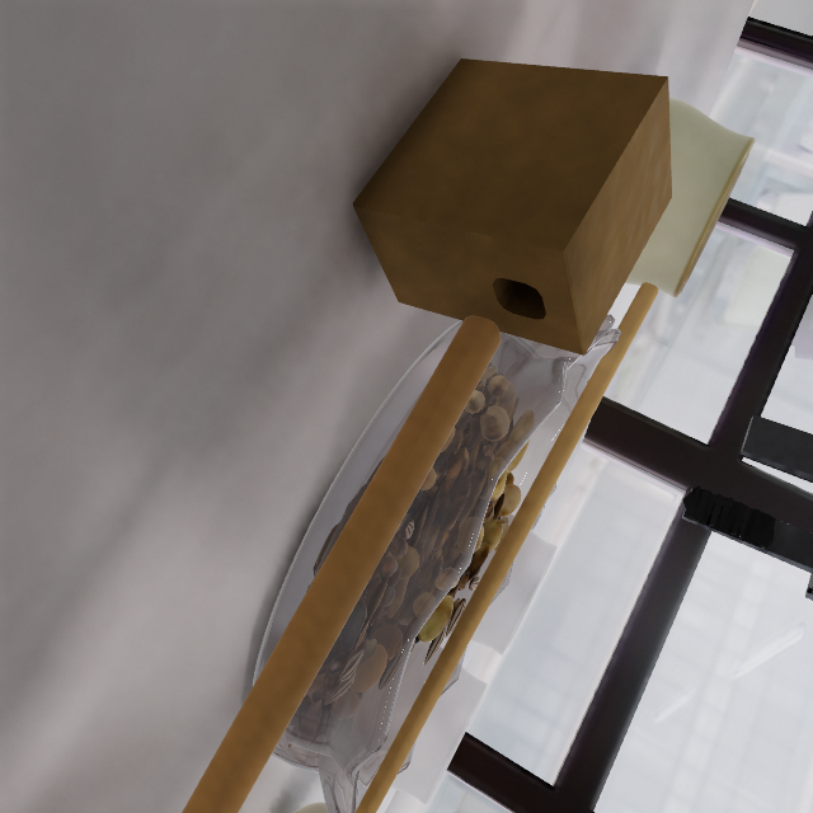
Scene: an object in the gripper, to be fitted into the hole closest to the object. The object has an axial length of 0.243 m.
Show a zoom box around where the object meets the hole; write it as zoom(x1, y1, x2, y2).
zoom(400, 220, 650, 470)
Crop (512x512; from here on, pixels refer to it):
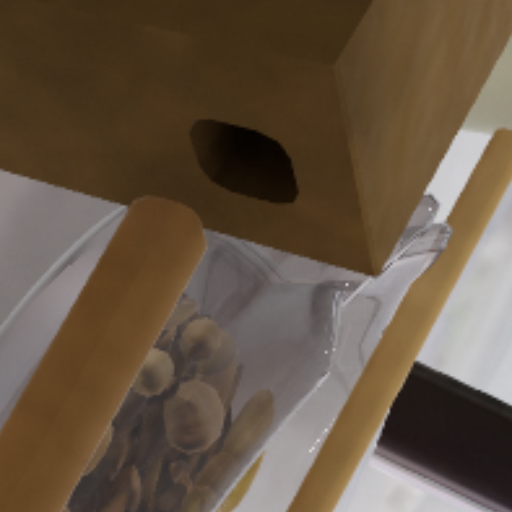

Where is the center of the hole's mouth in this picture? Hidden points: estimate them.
[243, 162]

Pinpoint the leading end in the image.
[174, 217]

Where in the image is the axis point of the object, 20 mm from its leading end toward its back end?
[70, 401]

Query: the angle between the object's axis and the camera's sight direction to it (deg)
64

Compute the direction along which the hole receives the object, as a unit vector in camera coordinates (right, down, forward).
[0.50, -0.79, 0.34]

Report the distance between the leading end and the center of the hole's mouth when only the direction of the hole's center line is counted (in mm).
7

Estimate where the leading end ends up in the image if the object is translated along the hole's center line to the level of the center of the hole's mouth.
[212, 156]

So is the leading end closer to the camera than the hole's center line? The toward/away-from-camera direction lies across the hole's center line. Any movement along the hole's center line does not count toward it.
no

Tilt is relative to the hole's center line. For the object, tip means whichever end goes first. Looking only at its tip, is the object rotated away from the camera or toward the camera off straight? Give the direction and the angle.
Toward the camera, 2°

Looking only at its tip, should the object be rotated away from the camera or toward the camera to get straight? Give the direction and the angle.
Away from the camera, 2°

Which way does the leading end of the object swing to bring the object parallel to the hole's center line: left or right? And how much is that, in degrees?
2° right

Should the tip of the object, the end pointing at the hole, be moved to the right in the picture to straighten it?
Yes

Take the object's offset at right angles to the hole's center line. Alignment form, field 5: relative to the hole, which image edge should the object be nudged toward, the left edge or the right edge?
Right edge

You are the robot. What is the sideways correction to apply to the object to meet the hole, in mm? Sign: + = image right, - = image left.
+3 mm
